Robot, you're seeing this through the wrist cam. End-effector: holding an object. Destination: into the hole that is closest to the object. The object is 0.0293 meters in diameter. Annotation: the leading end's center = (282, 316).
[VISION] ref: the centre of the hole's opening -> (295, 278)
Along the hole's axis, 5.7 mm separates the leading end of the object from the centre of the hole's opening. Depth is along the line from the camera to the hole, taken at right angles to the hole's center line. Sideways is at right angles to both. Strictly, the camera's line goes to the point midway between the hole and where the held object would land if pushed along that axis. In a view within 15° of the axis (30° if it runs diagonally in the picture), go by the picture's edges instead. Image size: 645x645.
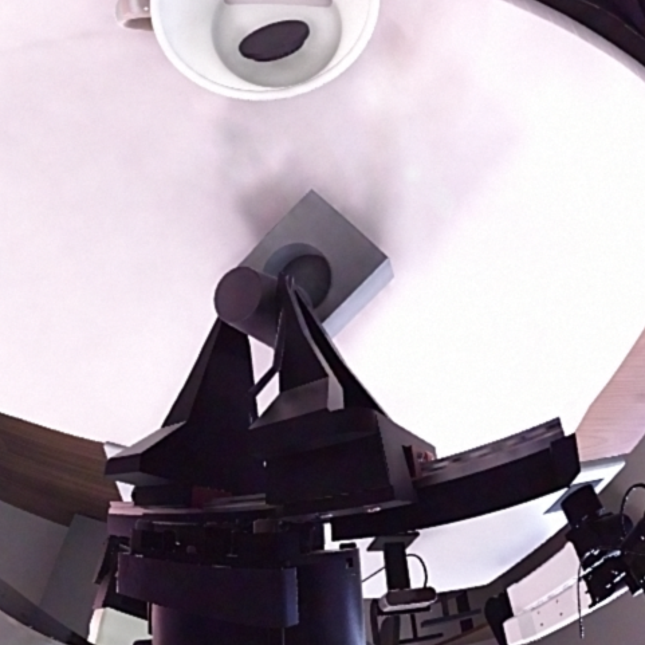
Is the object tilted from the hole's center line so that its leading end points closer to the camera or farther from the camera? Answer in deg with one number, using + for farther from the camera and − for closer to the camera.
-11
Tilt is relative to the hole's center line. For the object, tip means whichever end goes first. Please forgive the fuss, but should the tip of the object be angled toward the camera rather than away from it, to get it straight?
No
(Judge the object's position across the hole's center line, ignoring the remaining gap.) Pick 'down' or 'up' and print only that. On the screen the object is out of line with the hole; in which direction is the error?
down
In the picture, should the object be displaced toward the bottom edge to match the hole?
No
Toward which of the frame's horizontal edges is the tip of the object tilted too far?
Toward the bottom edge
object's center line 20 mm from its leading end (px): (258, 304)
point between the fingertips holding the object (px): (262, 293)
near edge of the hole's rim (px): (328, 292)
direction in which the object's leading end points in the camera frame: [0.49, 0.26, 0.83]
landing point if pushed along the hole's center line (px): (286, 317)
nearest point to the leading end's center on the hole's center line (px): (291, 276)
